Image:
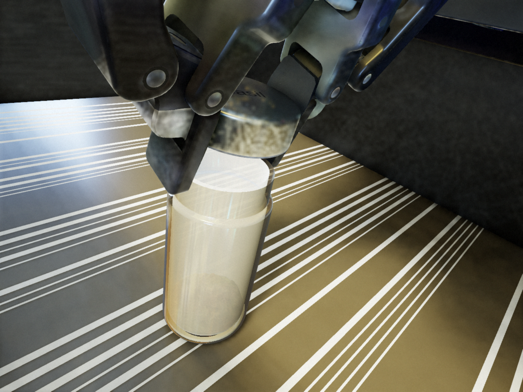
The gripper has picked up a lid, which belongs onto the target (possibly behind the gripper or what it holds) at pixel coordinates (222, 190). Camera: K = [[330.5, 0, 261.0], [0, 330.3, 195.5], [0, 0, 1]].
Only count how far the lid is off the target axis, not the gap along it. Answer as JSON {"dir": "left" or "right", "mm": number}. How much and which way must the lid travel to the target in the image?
{"dir": "left", "mm": 1.0}
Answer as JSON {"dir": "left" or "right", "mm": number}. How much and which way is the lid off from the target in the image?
{"dir": "right", "mm": 1.0}
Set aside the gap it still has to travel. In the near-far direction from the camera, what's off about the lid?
It's too far from the camera.
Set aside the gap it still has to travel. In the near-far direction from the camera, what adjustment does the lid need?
Move it nearer the camera.
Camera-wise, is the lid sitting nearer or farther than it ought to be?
farther
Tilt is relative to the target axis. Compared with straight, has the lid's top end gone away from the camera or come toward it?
Toward
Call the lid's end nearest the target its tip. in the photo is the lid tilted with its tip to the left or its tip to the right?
left
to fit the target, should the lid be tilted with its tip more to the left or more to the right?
right
